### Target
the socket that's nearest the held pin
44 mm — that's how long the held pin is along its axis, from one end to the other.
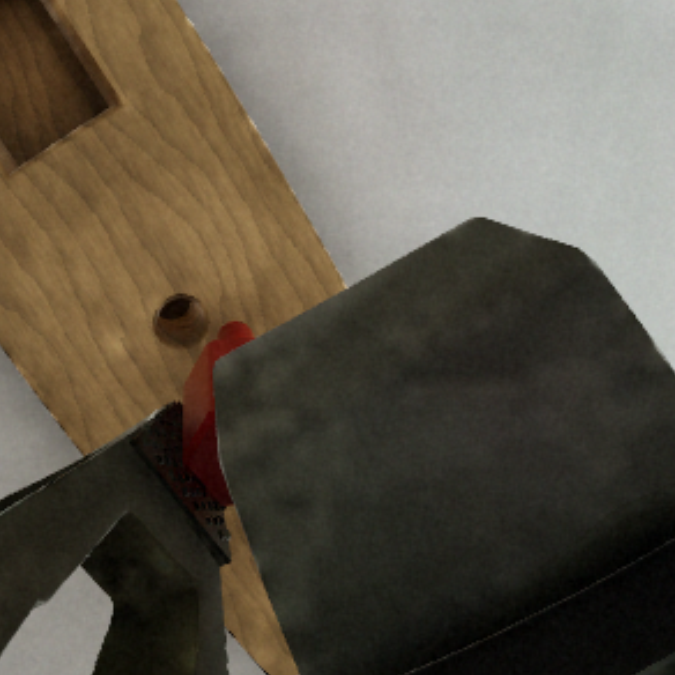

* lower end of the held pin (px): [233, 327]
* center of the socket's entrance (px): [181, 322]
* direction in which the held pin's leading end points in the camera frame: [-0.07, -0.49, 0.87]
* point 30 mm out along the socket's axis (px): [200, 365]
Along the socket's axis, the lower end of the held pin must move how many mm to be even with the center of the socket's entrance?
Hard to tell from nearly end-on: probably 0 to 8 mm. A side view would settle it.
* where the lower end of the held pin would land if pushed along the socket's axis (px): [232, 325]
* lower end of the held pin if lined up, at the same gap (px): [182, 324]
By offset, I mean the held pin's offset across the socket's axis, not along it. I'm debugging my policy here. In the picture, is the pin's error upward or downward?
Downward
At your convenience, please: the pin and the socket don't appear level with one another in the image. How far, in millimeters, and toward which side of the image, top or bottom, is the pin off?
Toward the bottom, 1.1 mm
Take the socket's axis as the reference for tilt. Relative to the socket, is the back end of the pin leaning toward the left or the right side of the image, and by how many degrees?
Toward the left side, 7 degrees
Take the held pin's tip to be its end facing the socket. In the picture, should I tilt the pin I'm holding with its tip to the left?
Yes
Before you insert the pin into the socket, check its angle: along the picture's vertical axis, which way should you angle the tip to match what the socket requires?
Down
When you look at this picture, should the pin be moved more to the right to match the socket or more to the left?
left
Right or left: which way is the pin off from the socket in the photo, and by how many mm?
Right, 10.0 mm
